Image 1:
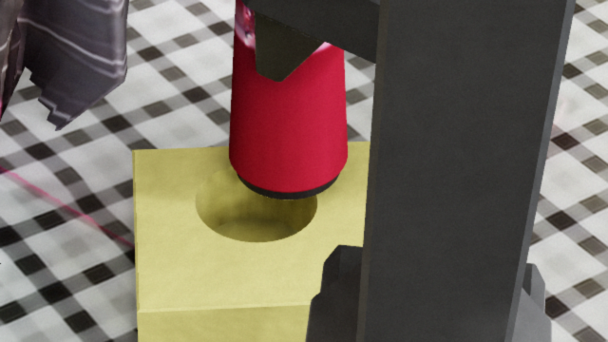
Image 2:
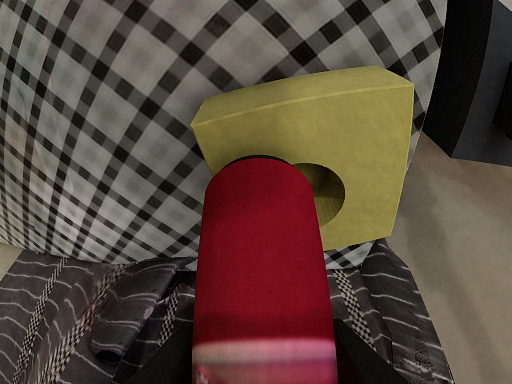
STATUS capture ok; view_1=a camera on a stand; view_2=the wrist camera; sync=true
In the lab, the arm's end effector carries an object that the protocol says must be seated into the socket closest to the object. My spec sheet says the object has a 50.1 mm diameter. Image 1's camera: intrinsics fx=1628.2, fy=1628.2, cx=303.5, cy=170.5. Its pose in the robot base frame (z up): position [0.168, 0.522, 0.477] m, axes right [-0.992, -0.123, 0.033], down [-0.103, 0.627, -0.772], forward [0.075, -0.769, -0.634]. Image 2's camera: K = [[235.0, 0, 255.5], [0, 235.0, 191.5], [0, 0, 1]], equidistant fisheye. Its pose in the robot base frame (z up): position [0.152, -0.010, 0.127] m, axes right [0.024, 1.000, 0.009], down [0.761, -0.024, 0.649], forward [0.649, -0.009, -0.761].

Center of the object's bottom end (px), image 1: (288, 167)
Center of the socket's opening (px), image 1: (256, 201)
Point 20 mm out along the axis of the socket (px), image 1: (257, 164)
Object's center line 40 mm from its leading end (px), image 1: (288, 91)
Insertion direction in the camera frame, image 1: [-0.03, 0.77, 0.63]
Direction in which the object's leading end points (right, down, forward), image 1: [-0.01, 0.77, 0.64]
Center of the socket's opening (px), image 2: (299, 203)
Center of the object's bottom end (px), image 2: (258, 192)
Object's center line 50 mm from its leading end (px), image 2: (261, 288)
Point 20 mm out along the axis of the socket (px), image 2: (305, 232)
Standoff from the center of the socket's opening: 2.6 mm
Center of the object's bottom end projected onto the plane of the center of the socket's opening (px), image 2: (258, 188)
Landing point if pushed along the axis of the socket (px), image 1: (288, 171)
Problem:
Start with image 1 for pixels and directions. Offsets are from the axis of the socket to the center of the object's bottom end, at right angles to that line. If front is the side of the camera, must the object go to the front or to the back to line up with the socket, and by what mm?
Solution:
To the front, 20.0 mm.
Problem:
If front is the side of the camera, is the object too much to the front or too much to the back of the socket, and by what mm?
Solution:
Too much to the back, 20.0 mm.
